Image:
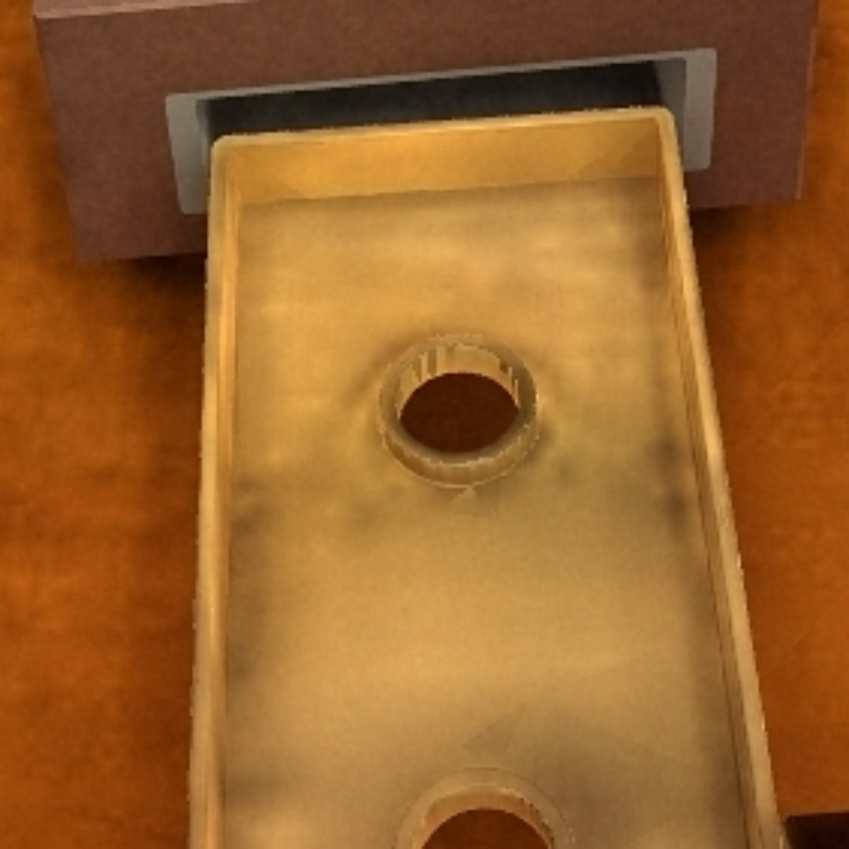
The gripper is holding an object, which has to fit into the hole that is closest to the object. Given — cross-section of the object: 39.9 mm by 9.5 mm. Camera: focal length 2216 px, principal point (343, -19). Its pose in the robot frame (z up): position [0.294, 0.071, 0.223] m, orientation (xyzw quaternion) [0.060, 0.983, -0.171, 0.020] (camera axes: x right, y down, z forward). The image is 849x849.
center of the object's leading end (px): (443, 153)
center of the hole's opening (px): (443, 132)
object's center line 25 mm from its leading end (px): (456, 392)
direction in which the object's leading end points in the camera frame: [-0.01, -0.71, 0.70]
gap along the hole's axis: 0.31 cm
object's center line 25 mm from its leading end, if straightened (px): (474, 367)
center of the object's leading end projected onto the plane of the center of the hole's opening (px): (440, 130)

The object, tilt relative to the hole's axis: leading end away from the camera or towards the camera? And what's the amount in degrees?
6.8° towards

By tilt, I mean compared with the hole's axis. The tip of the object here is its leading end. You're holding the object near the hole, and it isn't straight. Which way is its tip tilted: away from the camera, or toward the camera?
toward

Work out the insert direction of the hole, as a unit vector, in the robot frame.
[0.00, -0.85, -0.53]

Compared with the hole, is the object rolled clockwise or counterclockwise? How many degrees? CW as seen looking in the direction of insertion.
2.2° counterclockwise

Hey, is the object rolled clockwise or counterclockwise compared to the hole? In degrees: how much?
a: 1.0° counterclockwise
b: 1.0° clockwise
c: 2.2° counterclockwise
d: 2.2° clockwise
c

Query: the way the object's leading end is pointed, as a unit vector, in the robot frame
[-0.07, -0.90, -0.43]

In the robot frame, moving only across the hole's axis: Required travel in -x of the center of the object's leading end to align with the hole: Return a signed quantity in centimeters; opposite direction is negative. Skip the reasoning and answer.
+0.03

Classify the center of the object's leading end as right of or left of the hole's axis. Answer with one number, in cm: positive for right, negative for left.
-0.03

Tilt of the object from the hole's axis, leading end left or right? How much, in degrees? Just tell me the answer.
4.0° right

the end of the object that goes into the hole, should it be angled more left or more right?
left
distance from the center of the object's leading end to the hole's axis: 0.05 cm
